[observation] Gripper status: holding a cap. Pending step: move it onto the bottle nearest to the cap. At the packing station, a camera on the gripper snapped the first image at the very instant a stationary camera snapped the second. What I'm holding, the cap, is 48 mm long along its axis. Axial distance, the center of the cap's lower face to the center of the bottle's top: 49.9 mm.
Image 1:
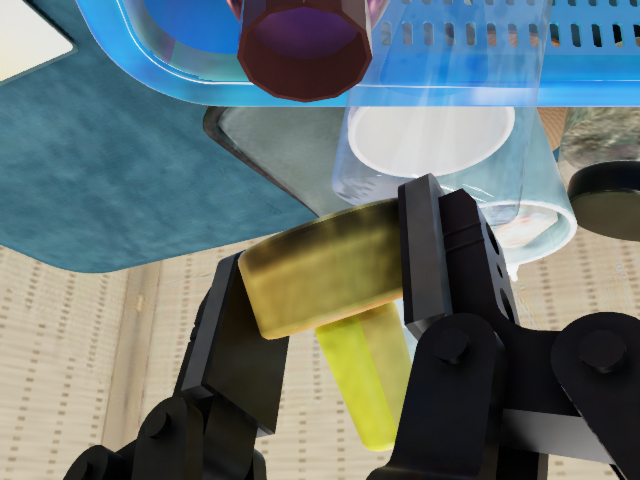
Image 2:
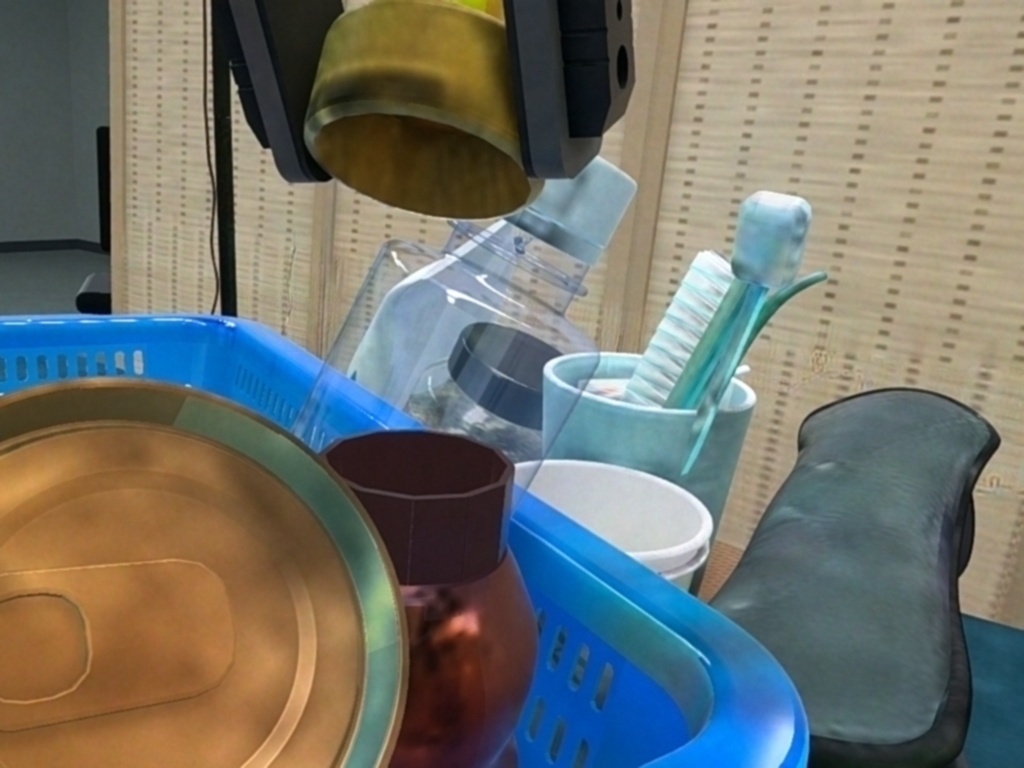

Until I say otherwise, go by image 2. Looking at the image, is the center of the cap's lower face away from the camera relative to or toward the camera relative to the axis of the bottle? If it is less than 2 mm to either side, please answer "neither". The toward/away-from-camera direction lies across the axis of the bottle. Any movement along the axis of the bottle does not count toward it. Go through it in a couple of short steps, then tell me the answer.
Image 2: leading end at (423, 172), bottle at (417, 459)
Image 1: leading end at (324, 227), bottle at (304, 58)
Let g be the gap along the axis, d the offset away from image 2's camera, and s the offset to the right in image 2
s ≈ -2.1 mm
In image 2 it looks 48.1 mm out along the axis: 0.94 g + 0.35 d = 48.1
In image 1 it looks 4.5 mm across the axis (right is positive): 0.88 d - 0.47 s = 4.5
Solving: g = 49.7 mm, d = 4.0 mm
Answer: Away
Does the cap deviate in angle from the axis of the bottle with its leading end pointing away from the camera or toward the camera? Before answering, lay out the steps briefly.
If it were straight, the cap would be seen about 89° from end-on
It's seen about 114° from end-on
Its tail end leans 114 - 89 = 25° away from the camera, so its leading end points toward the camera
Answer: Toward
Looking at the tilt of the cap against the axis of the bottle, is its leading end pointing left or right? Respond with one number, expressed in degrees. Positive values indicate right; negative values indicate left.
-8
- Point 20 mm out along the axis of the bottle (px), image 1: (304, 119)
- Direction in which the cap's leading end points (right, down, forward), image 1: [-0.32, -0.94, 0.10]
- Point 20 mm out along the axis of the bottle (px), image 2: (424, 351)
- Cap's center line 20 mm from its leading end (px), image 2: (445, 67)
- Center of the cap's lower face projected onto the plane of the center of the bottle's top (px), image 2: (406, 451)
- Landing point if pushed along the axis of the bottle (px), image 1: (321, 58)
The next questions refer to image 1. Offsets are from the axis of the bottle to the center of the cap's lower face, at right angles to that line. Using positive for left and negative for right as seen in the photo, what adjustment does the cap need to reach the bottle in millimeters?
+4.5 mm
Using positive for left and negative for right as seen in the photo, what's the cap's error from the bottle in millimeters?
-4.5 mm
